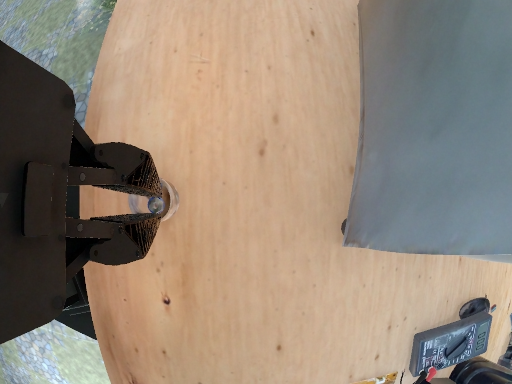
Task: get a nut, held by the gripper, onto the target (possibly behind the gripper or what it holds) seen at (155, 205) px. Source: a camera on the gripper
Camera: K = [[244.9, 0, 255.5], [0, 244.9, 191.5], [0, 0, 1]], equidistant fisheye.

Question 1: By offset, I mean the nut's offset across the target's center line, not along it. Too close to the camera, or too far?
Too close.
